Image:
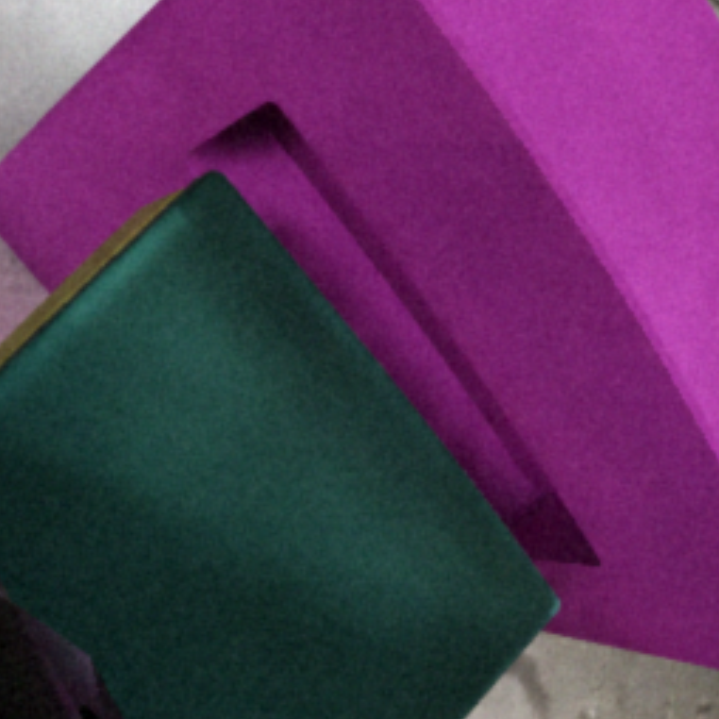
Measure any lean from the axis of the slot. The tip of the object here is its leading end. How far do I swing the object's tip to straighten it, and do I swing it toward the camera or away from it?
6°, away from the camera
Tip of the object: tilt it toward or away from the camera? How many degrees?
Away, 6°
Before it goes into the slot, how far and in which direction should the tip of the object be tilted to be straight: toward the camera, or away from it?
6° away from the camera
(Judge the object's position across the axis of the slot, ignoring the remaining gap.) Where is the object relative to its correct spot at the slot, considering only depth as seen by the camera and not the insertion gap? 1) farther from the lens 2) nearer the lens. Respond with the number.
1
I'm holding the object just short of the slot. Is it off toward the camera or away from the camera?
It's off away from the camera.
